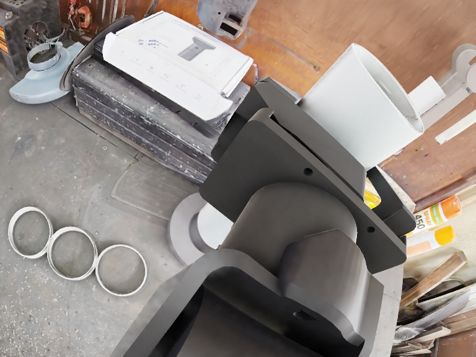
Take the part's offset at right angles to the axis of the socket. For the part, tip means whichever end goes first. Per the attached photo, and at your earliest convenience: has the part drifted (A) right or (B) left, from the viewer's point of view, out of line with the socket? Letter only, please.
A

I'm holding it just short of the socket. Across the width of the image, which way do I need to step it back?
To the left.

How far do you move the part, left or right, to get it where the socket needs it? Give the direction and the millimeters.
9 mm left

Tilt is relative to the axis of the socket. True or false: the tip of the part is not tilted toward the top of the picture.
True

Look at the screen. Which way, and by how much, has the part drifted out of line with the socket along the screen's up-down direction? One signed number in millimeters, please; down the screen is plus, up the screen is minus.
-7 mm
